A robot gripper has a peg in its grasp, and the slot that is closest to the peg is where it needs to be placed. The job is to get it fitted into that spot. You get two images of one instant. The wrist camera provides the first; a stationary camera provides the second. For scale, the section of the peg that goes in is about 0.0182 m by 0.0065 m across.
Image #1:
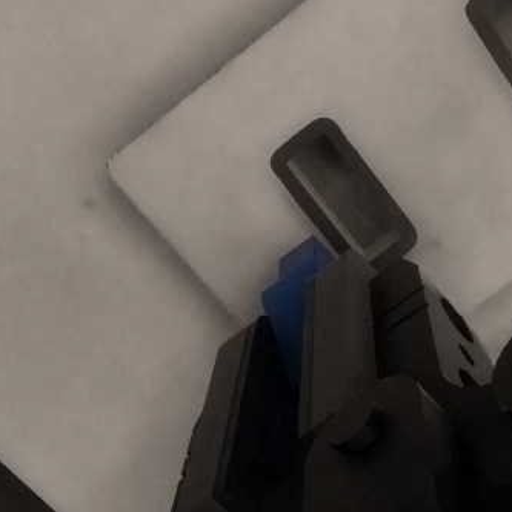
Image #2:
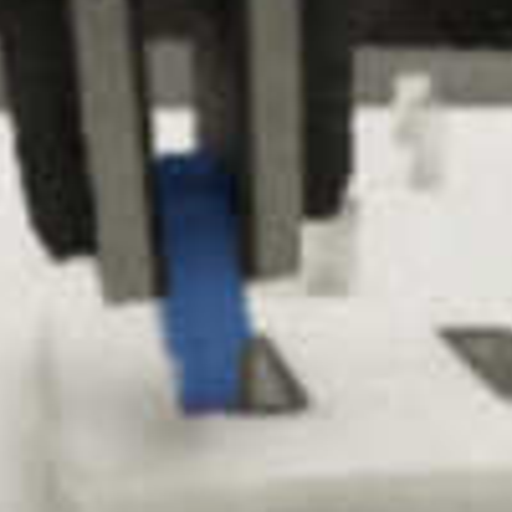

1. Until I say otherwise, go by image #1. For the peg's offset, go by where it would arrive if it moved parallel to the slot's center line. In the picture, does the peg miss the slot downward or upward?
It misses downward in the picture.
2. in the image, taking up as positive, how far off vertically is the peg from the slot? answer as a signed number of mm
-12.1 mm
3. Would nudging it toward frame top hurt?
No
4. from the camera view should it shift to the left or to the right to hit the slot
to the right
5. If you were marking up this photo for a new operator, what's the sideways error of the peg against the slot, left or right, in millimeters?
Left, 1.9 mm
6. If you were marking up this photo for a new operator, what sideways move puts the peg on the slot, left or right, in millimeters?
Right, 1.9 mm
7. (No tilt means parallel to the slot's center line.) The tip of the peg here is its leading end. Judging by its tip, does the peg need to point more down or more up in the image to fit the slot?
down
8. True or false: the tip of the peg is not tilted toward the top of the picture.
False
